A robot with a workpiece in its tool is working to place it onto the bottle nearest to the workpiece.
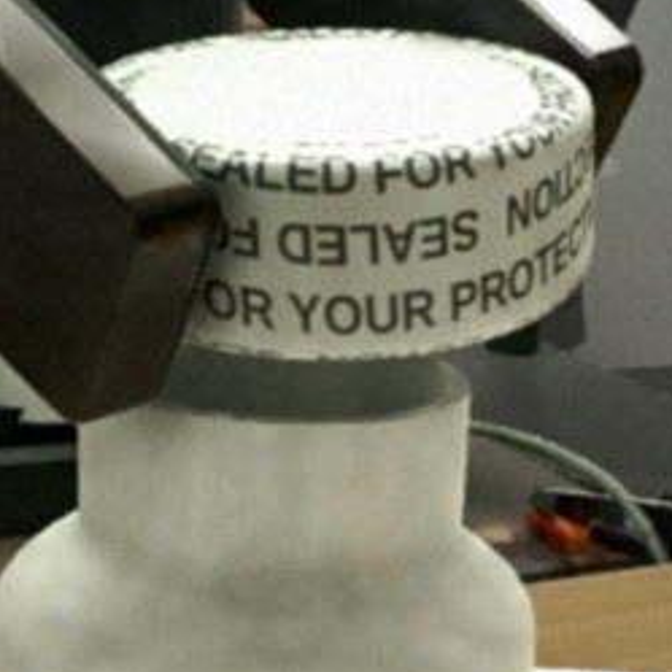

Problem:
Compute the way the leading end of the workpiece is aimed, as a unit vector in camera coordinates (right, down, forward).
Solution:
[-0.03, 0.87, 0.50]

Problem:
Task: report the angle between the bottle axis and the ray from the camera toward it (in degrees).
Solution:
75°

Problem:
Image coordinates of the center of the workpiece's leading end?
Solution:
(346, 275)

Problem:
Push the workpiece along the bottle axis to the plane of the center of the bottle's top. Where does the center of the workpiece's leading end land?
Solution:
(341, 385)

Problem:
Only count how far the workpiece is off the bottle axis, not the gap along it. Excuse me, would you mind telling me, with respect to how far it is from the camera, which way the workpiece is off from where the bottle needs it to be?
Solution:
Too near the camera

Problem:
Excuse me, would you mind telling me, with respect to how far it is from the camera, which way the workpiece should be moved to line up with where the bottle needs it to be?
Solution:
Farther from the camera

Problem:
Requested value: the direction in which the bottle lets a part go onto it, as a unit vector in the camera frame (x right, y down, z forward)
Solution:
[-0.11, 0.93, 0.36]

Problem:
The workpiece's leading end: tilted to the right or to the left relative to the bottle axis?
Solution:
Right

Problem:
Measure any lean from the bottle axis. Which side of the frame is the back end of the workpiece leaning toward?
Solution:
Left

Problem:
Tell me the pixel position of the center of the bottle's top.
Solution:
(278, 370)

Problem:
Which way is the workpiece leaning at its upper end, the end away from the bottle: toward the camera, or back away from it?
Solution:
Toward the camera

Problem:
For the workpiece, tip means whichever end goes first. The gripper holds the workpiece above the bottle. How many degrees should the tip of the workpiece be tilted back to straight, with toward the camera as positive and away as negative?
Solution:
+8°

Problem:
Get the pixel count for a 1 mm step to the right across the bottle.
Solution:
12.2
